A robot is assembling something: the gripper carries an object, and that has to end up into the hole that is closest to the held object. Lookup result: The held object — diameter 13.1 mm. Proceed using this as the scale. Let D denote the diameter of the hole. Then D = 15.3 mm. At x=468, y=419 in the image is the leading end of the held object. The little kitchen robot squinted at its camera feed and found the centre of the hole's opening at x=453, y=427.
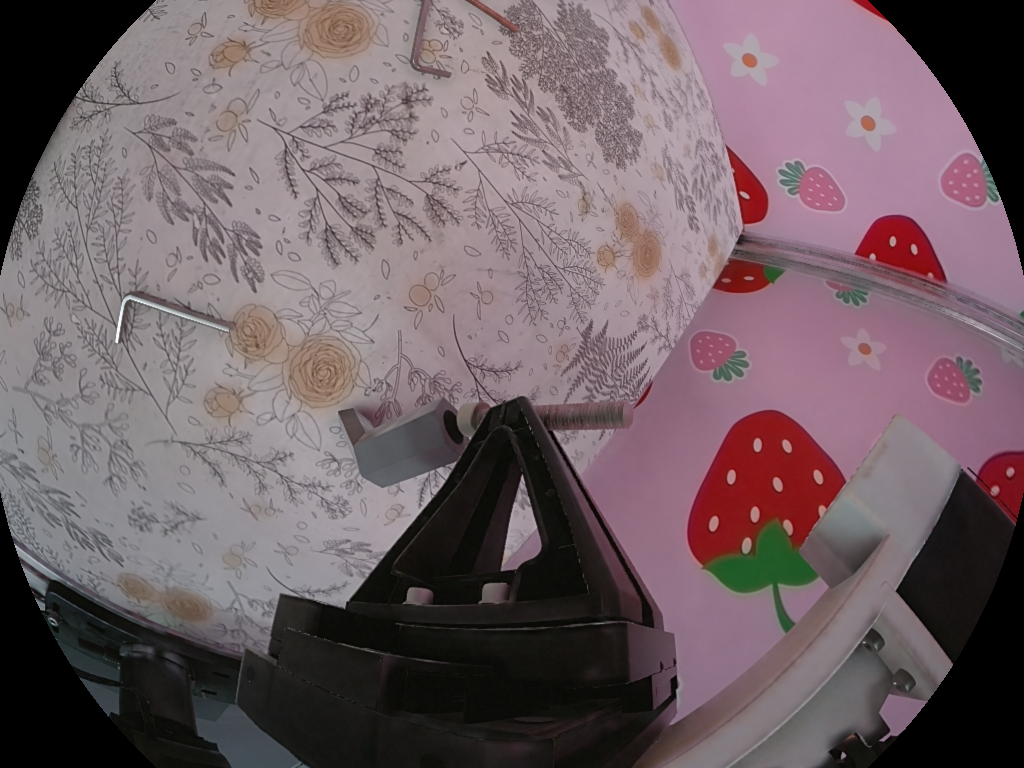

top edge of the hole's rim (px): x=446, y=409
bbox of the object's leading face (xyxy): [455, 402, 479, 436]
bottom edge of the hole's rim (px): x=461, y=444
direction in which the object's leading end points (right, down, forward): [-0.79, 0.08, 0.60]
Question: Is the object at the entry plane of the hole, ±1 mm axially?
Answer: no
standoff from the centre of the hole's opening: 11 mm
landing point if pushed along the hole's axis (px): x=444, y=429
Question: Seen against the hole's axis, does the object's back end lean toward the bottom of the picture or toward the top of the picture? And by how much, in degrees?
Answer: 15° down
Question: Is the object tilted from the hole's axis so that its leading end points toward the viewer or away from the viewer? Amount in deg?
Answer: 25° away
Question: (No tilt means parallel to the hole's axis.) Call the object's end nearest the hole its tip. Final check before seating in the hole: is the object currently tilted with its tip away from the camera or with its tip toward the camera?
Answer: It is tilted with its tip 25° away from the camera.
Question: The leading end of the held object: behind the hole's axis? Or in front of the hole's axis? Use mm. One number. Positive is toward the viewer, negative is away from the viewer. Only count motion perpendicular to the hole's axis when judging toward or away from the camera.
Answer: 9
